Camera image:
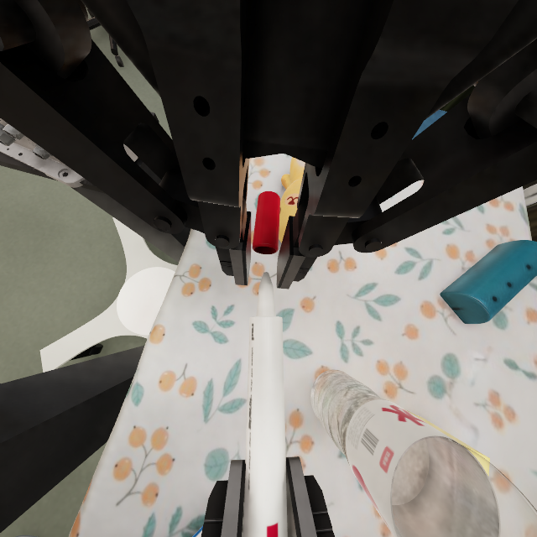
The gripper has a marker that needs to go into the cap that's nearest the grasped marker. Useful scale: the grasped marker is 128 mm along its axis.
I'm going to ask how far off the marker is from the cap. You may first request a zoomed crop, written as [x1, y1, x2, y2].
[210, 230, 310, 330]
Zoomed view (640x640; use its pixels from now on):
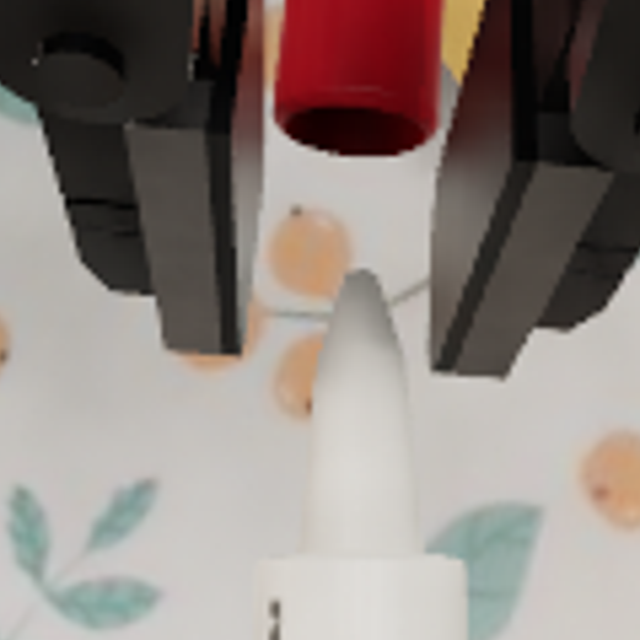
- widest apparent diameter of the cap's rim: 142 px
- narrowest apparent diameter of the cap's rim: 50 px
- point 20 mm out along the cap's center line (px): x=338, y=336
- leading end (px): x=361, y=273
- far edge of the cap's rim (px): x=353, y=156
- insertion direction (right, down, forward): [0.07, -0.96, 0.25]
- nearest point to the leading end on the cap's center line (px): x=343, y=271
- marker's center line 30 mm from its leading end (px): x=360, y=609
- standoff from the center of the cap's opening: 14 mm
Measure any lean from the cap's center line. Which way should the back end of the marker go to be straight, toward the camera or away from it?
Away from the camera, by 5°.
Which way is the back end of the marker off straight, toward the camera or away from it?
Toward the camera, by 5°.
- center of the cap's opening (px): x=354, y=132
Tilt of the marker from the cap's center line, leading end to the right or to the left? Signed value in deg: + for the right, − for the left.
-4
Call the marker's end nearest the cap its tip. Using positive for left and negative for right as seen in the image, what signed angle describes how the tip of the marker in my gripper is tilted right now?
4°
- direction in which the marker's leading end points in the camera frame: [0.00, -0.94, 0.34]
